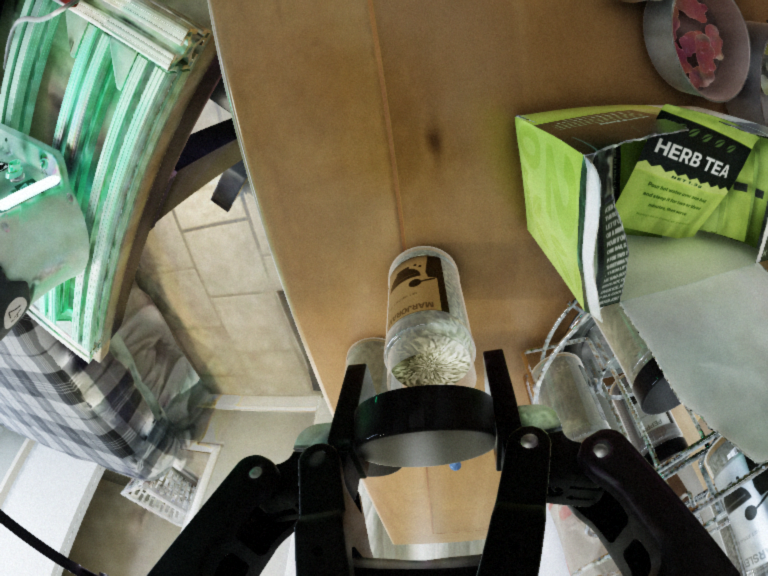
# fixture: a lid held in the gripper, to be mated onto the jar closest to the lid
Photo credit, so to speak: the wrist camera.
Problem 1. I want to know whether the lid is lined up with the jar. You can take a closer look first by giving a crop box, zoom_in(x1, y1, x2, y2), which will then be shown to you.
zoom_in(270, 206, 640, 576)
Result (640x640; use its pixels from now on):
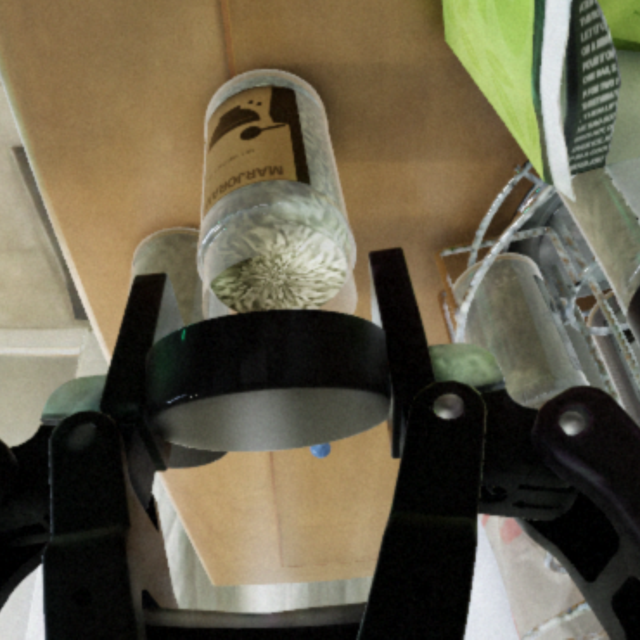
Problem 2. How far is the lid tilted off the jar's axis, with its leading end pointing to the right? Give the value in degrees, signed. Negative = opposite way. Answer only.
-1.3
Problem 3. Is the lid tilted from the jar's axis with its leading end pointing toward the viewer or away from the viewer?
Toward
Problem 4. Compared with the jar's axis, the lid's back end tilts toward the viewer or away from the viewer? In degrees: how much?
14.2° away
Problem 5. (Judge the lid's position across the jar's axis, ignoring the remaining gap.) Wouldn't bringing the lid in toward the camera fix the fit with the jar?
No
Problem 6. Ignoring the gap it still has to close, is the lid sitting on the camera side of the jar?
Yes
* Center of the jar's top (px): (277, 276)
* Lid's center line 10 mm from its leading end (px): (271, 411)
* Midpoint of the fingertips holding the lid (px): (272, 291)
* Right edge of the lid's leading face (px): (388, 347)
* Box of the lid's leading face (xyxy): [146, 308, 389, 396]
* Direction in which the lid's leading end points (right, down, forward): [-0.01, -0.75, 0.66]
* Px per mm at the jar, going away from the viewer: 2.5
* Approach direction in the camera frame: [0.04, -0.57, 0.82]
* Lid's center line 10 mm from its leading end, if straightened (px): (270, 406)
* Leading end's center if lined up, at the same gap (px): (287, 430)
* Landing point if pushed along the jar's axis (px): (260, 197)
